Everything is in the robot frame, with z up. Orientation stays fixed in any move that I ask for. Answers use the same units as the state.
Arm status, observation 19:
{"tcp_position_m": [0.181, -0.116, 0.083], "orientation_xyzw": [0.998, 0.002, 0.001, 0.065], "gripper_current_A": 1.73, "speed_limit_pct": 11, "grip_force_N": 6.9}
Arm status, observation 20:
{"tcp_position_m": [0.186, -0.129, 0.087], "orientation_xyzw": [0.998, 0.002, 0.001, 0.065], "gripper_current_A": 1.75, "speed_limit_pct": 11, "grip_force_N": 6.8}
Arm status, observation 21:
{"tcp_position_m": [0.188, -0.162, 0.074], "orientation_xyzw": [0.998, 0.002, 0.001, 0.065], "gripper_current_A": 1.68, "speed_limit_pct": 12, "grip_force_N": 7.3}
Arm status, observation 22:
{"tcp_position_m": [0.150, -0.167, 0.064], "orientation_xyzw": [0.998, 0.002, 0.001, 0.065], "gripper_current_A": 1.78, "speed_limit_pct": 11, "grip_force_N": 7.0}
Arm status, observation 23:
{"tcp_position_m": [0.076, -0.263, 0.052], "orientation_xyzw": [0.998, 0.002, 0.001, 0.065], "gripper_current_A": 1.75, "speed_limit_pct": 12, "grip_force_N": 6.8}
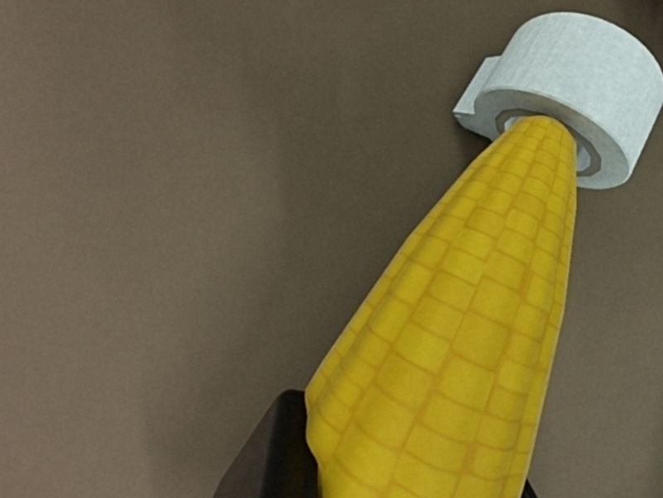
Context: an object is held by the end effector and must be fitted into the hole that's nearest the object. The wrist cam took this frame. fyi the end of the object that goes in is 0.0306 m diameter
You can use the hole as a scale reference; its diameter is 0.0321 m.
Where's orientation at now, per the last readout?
[0.998, 0.002, 0.001, 0.065]

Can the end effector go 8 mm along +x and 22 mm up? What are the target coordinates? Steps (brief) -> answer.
Now at [0.076, -0.263, 0.052]
Move by [0.008, 0.000, 0.022]
x: 0.076 + 0.008 = 0.084
y: -0.263 + 0.000 = -0.263
z: 0.052 + 0.022 = 0.074
Answer: [0.084, -0.263, 0.074]

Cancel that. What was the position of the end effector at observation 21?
[0.188, -0.162, 0.074]
